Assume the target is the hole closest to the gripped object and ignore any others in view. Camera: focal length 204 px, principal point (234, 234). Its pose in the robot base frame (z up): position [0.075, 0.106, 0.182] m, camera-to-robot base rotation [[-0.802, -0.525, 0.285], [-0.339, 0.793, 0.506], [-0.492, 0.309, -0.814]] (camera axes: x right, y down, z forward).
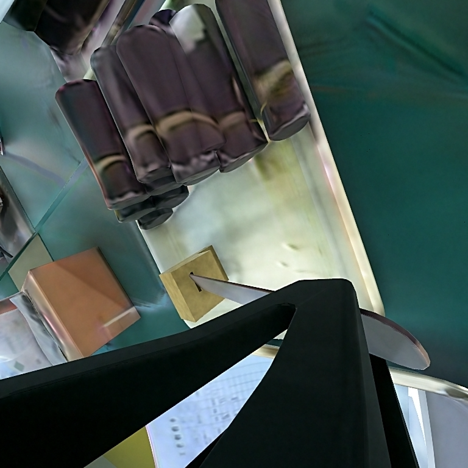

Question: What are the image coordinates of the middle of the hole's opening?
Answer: (195, 281)
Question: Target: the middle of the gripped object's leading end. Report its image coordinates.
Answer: (194, 281)
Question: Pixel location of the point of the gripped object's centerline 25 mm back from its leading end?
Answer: (204, 284)
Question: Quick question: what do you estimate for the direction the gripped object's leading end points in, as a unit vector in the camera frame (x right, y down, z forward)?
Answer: [-0.44, 0.12, 0.89]
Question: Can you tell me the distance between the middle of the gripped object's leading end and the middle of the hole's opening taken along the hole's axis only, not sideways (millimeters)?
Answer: 8
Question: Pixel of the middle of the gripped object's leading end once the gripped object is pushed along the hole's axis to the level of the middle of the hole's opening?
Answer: (190, 281)
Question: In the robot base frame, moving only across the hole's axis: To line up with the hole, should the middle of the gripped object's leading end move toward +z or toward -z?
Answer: -z
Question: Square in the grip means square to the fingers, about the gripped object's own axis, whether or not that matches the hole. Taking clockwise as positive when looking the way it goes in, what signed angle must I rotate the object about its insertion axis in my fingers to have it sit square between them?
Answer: 17°
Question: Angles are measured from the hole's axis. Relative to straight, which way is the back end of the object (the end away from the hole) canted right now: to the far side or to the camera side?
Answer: Camera side
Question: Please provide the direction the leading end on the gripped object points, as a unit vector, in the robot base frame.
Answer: [0.54, 0.70, -0.47]
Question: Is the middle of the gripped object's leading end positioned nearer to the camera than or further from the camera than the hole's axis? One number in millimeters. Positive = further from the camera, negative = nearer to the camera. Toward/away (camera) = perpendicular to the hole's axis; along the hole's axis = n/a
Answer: -5
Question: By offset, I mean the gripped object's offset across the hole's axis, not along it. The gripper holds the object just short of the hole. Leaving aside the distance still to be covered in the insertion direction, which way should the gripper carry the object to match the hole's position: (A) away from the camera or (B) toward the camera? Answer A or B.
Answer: A
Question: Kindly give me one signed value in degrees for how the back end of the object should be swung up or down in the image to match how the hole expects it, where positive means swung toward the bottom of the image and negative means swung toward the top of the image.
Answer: -6°
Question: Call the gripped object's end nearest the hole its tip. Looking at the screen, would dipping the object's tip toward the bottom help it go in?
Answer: Yes
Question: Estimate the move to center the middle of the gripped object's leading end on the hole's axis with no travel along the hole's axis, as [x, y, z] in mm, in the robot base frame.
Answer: [-3.0, 0.8, -4.1]
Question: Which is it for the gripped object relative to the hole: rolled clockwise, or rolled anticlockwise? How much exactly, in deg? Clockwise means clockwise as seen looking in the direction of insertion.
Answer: 18 degrees anticlockwise
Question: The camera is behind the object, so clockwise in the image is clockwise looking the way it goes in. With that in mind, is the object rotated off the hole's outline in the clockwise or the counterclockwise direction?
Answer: It's rotated off in the counterclockwise direction.
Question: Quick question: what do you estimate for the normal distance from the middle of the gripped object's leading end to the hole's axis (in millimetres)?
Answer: 5
